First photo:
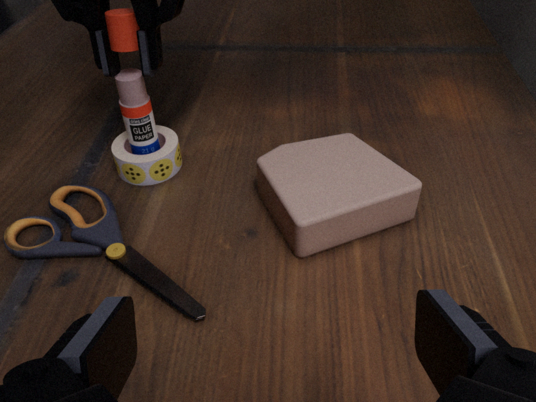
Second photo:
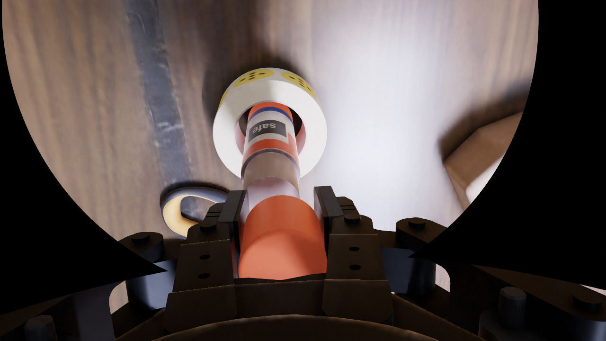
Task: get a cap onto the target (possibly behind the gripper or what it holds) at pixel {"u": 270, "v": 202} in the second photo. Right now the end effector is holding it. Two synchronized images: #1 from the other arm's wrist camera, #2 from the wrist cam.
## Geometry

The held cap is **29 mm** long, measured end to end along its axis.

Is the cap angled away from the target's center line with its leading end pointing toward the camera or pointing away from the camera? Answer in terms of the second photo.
away

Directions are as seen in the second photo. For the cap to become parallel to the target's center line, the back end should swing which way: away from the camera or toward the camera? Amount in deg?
10 deg away

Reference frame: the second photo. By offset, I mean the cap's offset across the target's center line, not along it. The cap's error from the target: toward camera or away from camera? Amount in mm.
Toward camera, 2.1 mm.

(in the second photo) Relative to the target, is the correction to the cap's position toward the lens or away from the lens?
Away from the lens

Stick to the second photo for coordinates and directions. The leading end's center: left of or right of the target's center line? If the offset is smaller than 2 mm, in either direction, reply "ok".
right

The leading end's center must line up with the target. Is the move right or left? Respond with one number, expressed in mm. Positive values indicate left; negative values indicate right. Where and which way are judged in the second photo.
4.1
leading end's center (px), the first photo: x=127, y=47
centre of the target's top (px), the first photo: x=128, y=74
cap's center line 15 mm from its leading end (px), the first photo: x=124, y=29
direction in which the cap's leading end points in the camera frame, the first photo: [0.02, 0.85, 0.53]
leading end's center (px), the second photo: x=282, y=230
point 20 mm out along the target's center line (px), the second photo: x=271, y=230
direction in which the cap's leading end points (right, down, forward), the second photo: [-0.06, -0.29, 0.95]
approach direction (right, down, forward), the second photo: [-0.07, -0.45, 0.89]
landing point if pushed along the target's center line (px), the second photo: x=280, y=198
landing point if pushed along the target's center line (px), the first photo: x=133, y=73

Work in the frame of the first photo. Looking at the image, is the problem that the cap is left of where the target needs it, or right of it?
It's right of it.

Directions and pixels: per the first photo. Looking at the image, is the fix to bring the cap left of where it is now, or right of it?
The fix is to bring it left.

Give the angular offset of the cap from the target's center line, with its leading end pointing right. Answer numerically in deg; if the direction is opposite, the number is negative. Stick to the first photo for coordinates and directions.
-3
